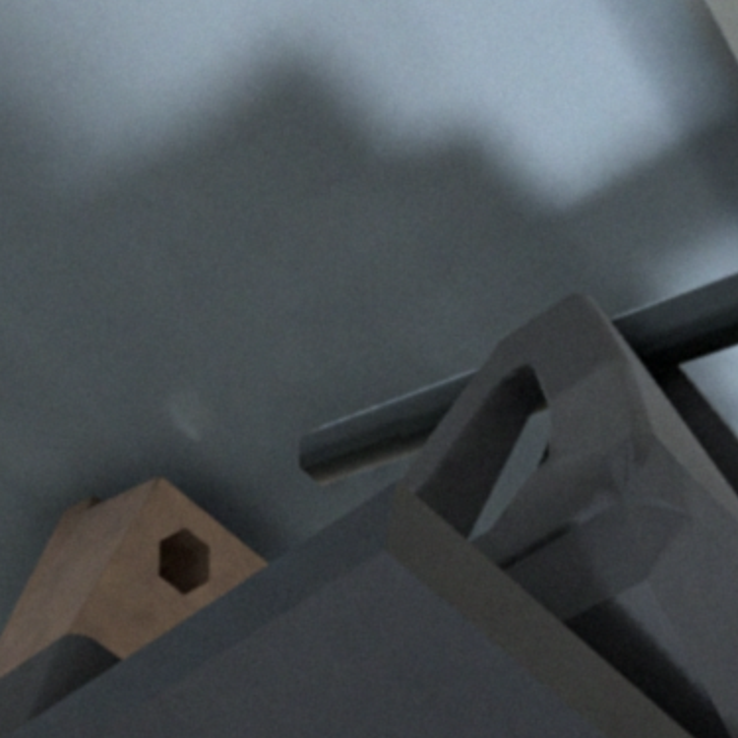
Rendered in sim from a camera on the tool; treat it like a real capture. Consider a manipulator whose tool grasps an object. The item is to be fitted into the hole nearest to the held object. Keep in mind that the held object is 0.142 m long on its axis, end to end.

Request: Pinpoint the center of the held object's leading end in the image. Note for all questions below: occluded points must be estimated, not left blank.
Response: (318, 457)
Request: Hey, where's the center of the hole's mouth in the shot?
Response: (184, 561)
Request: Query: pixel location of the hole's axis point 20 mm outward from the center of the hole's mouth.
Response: (259, 530)
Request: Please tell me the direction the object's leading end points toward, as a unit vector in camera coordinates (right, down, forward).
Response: [-0.74, 0.30, 0.61]
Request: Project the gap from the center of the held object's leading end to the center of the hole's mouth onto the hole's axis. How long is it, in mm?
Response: 42 mm
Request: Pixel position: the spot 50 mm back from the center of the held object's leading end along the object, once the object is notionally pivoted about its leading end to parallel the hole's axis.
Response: (561, 350)
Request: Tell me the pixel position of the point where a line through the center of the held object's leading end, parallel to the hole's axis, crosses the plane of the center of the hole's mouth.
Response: (153, 529)
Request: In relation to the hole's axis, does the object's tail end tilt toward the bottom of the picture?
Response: Yes
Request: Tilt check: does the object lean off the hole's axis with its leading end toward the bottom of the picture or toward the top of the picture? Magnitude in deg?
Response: Up, 3°
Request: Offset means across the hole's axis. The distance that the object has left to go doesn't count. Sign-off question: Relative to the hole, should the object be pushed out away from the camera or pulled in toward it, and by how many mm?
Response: Out away from the camera, 3 mm
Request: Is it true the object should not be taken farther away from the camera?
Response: No
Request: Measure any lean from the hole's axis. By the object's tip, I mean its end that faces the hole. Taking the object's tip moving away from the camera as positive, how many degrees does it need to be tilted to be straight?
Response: -4°
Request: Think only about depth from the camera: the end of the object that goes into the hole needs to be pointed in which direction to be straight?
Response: Toward the camera
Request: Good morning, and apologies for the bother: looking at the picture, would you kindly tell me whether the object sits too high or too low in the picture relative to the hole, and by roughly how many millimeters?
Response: Too high, by 7 mm
